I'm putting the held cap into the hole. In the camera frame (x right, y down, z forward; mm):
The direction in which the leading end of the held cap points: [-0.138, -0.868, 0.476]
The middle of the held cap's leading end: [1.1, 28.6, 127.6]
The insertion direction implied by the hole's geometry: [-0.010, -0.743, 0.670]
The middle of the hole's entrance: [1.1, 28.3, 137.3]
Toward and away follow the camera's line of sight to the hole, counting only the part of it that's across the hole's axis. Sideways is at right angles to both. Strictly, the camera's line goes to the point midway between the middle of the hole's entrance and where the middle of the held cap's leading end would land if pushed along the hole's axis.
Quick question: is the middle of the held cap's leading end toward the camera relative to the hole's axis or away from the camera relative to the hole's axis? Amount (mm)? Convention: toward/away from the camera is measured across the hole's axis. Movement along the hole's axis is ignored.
toward, 7.0 mm

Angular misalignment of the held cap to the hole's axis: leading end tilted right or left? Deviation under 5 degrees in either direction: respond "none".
left

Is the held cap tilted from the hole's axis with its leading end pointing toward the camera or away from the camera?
toward
